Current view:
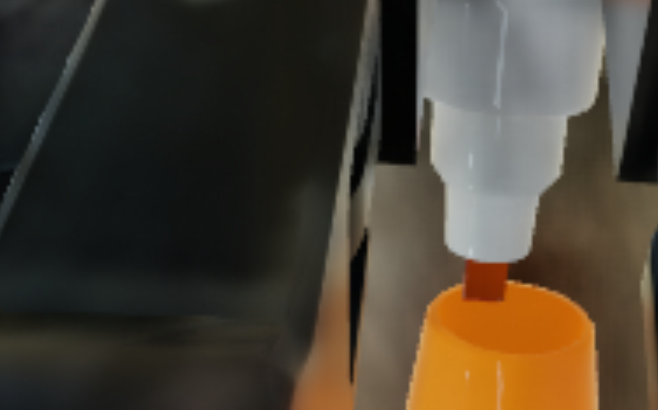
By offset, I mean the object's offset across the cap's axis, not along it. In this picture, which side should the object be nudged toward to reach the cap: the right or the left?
It should be nudged toward the right.
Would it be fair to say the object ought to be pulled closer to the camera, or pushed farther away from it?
pushed
